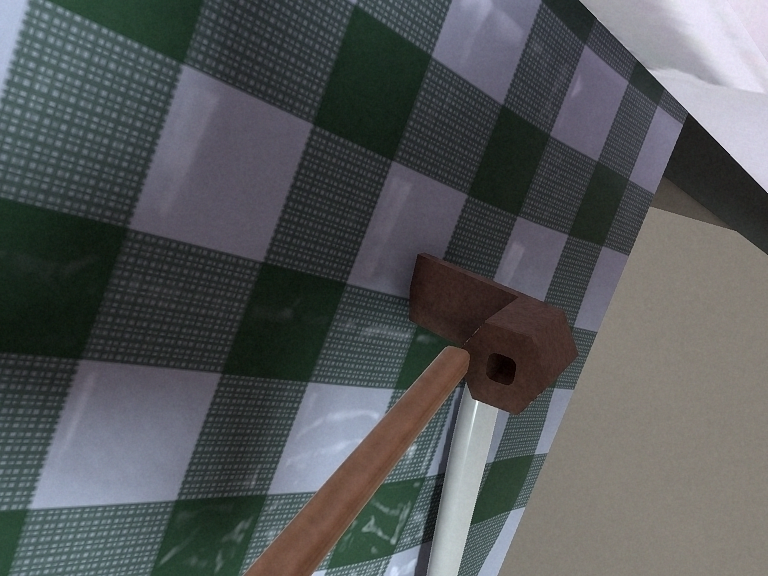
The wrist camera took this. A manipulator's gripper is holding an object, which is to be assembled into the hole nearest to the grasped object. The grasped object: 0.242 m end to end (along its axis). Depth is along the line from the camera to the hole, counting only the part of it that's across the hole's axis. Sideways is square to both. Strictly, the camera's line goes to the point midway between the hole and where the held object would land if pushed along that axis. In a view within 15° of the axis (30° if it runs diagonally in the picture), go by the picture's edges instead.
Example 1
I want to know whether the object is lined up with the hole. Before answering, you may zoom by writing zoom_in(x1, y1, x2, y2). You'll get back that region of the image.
zoom_in(360, 260, 560, 460)
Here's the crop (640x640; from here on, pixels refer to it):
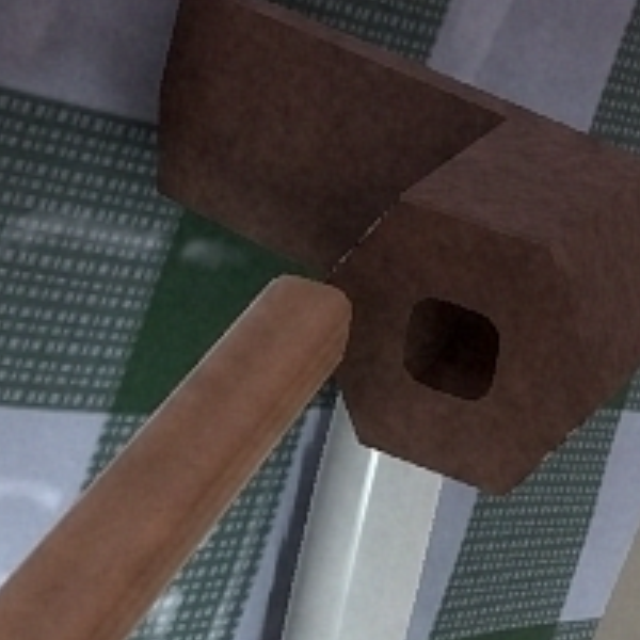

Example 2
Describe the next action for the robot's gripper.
Tilt the object's tail end 7° up in the image and 5° away from the camera, pivoting on its leading end. Move the object 7.7 mm down in the image and 3.5 mm toward the camera. Then push it straight in.
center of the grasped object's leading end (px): [311, 314]
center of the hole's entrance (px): [450, 349]
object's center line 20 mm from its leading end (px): [209, 438]
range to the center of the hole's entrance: 17.2 cm
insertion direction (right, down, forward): [0.52, -0.26, 0.81]
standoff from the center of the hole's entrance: 5.6 mm
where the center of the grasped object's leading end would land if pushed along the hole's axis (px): [346, 288]
